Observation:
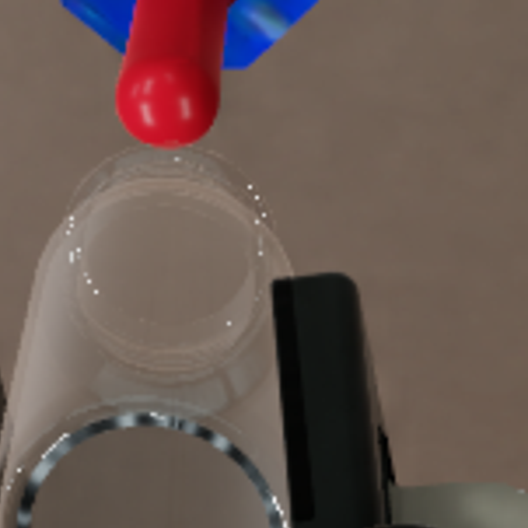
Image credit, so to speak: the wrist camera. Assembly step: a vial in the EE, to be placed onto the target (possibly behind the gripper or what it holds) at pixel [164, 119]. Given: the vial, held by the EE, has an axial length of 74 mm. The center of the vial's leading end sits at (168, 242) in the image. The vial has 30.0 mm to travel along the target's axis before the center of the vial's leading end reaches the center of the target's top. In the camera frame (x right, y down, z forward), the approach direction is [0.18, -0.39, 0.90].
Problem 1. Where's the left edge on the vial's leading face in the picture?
(62, 225)
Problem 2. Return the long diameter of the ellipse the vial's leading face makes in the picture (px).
216
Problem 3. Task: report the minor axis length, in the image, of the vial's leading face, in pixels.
203
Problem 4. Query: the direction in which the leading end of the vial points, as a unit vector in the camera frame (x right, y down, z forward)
[0.13, -0.17, 0.98]
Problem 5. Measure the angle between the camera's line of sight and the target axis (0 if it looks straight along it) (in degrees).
30
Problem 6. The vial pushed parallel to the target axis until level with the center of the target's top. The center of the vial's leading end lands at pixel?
(188, 107)
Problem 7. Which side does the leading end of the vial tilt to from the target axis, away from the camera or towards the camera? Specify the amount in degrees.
13 deg away
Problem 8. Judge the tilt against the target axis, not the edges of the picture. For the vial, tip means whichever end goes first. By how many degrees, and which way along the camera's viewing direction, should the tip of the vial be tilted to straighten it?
13° toward the camera
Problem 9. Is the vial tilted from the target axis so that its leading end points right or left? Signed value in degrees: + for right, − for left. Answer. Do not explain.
-1
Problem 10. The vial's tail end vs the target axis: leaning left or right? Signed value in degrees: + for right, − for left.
1
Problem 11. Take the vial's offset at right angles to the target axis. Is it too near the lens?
Yes
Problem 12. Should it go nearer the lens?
No
